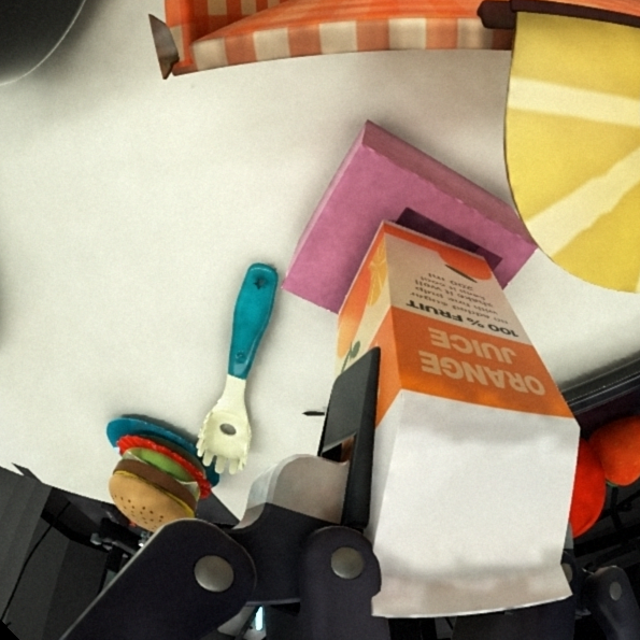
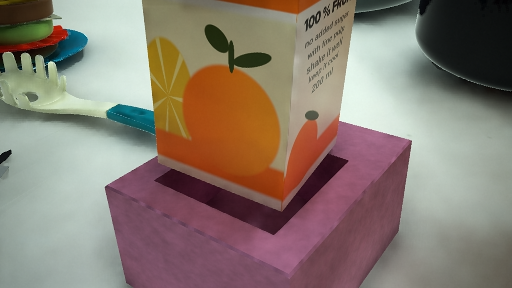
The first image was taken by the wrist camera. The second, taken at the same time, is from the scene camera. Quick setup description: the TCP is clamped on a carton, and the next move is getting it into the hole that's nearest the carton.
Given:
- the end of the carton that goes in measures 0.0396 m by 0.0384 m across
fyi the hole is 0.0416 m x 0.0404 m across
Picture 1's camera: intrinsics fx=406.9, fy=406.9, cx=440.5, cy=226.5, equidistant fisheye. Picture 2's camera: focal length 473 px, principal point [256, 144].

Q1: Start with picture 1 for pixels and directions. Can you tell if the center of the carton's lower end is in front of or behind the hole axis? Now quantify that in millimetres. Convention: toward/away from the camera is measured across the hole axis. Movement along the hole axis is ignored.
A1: Behind, 0.5 mm

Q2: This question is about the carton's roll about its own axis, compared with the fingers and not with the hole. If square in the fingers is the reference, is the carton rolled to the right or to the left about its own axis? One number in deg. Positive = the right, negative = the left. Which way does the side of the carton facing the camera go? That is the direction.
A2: -9

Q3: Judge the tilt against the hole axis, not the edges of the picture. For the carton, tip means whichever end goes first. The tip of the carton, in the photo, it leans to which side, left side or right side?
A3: left

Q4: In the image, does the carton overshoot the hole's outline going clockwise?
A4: No.

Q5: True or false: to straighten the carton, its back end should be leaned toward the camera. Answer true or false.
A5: false
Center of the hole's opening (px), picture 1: [423, 278]
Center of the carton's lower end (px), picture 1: [410, 286]
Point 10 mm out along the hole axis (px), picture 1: [426, 295]
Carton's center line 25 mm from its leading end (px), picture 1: [419, 329]
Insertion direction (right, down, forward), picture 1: [-0.12, -0.45, 0.89]
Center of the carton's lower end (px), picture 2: [251, 152]
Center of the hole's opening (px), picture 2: [253, 170]
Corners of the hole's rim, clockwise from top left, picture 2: [151, 180], [240, 125], [351, 160], [273, 235]
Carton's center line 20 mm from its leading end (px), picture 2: [253, 90]
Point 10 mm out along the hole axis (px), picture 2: [252, 139]
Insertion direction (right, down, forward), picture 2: [0.03, 0.87, 0.49]
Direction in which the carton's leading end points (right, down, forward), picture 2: [-0.03, 0.84, 0.54]
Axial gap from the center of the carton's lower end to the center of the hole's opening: 3.0 mm
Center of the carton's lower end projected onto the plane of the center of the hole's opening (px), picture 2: [251, 161]
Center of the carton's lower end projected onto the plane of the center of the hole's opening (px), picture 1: [409, 281]

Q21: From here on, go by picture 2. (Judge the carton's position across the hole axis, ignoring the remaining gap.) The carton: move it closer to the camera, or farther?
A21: Closer

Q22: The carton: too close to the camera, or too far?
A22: Too far

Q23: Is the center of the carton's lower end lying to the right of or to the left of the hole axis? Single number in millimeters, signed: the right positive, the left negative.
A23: -0.5
